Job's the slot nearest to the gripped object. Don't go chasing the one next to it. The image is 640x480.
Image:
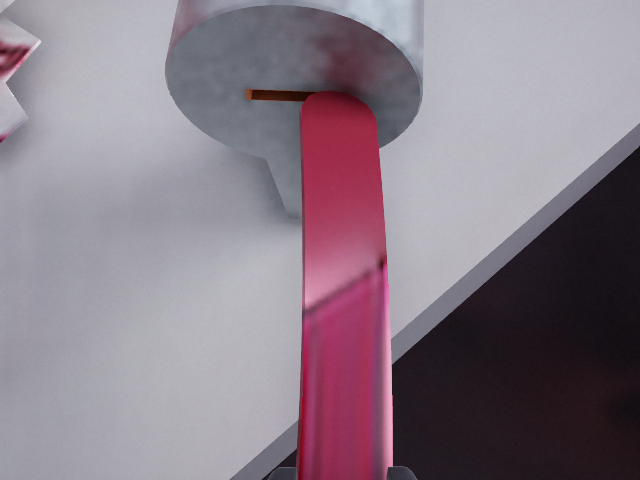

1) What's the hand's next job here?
Tilt the gripped object's rear end 3 deg left, pivoting on its leading end. Turn it 21 deg counterclockwise, as seen from its rear end. Shift the gripped object 8.9 mm left and 2.4 mm away from the camera. Then slide it straight in.

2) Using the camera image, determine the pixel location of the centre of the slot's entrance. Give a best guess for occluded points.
[293, 96]

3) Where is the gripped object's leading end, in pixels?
[339, 94]

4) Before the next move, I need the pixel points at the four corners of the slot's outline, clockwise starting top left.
[249, 89], [336, 92], [337, 102], [251, 99]

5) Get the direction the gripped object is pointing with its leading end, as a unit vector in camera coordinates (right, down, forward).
[0.01, -0.90, 0.44]

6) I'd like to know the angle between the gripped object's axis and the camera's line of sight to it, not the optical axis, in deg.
53 deg

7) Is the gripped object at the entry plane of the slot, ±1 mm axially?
yes

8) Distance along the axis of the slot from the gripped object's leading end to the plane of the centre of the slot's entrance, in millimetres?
0.3 mm

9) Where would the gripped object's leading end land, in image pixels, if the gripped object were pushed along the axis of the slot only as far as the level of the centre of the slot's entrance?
[339, 93]
